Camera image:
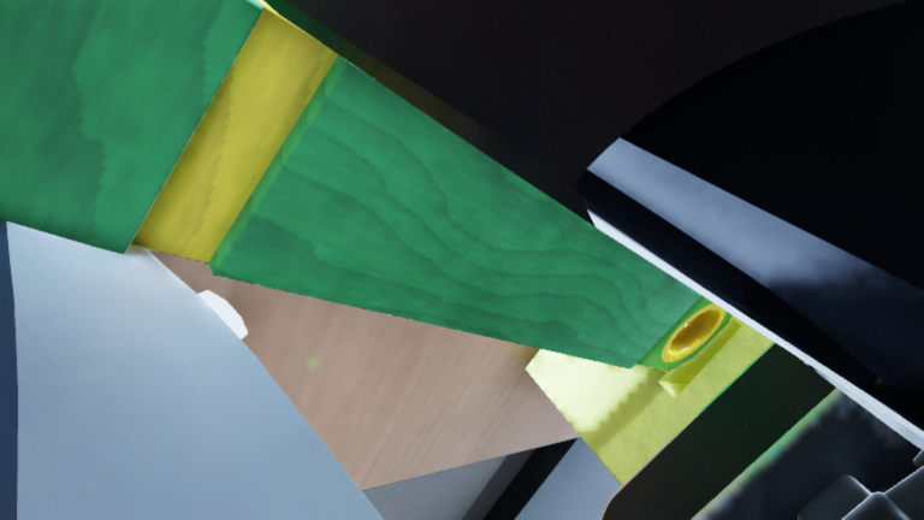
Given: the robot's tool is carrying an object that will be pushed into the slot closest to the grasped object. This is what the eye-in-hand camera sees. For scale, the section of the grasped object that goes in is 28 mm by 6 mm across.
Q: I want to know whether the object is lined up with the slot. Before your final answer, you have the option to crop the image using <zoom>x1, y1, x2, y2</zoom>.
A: <zoom>500, 160, 860, 520</zoom>
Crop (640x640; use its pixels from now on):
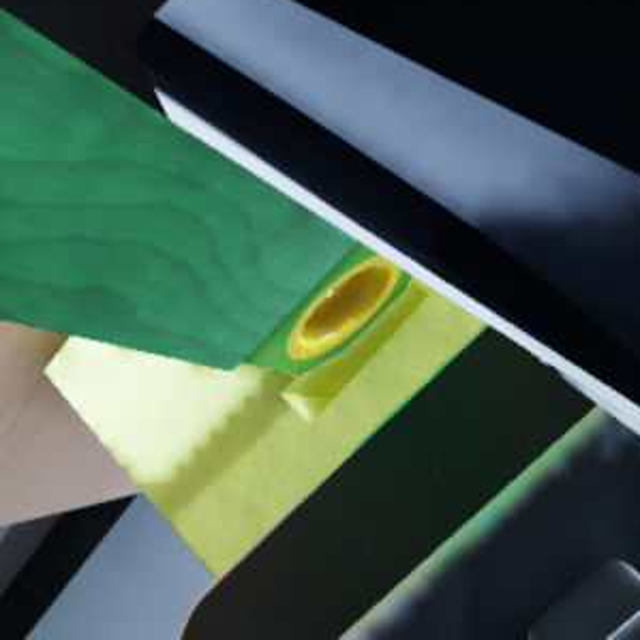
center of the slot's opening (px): (352,346)
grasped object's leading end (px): (361,307)
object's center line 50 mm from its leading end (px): (227,251)
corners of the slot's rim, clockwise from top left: (394,266), (429,294), (310,424), (280,394)
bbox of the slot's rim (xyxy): [280, 266, 429, 424]
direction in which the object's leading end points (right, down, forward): [0.64, 0.23, 0.73]
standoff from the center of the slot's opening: 3.4 mm
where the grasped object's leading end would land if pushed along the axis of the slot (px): (369,309)
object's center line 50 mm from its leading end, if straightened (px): (214,278)

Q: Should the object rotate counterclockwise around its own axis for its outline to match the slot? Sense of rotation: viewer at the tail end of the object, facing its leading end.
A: yes

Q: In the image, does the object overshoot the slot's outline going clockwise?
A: Yes.

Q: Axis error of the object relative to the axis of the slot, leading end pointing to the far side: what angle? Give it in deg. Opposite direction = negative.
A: 1

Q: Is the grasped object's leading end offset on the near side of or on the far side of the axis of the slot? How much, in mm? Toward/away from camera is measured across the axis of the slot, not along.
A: near side, 2.0 mm

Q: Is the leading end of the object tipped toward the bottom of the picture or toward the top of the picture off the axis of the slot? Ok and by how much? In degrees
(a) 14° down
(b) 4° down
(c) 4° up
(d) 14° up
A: b

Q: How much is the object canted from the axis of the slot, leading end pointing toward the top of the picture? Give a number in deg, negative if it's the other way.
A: -4
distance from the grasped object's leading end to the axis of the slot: 6.8 mm
